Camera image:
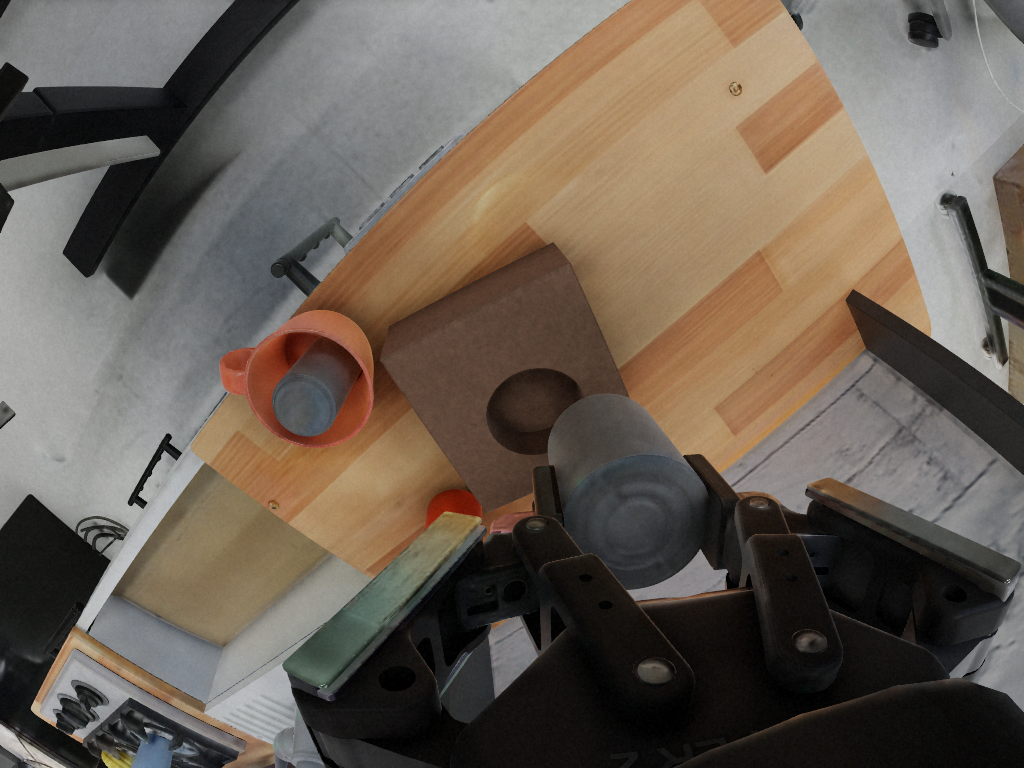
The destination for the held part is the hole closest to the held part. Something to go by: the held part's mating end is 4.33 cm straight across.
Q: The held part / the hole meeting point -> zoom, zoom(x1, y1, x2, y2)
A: zoom(380, 190, 820, 630)
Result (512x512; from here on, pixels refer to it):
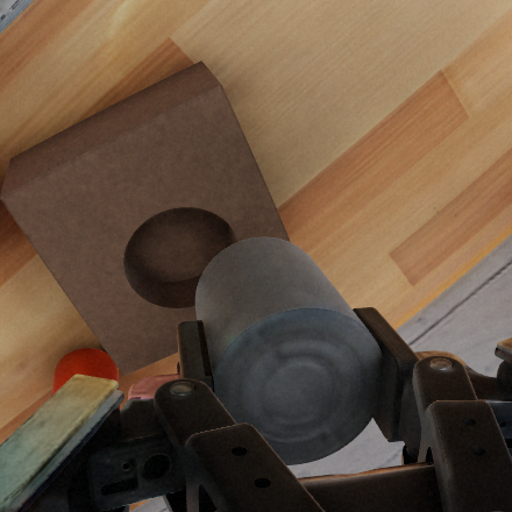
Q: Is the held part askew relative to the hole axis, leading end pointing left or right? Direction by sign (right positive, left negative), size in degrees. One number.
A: 1.6
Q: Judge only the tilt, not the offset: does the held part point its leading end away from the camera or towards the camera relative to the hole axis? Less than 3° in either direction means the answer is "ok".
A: away
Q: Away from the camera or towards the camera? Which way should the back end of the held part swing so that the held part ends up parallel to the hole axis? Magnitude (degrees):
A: away, 15.0°
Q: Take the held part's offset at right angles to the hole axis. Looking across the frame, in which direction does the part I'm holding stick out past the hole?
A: To the right.
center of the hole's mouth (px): (182, 260)
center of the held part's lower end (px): (260, 299)
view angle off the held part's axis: 23.1°
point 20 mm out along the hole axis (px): (190, 289)
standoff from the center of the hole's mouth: 38.4 mm
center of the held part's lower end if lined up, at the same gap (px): (199, 320)
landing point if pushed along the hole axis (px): (235, 242)
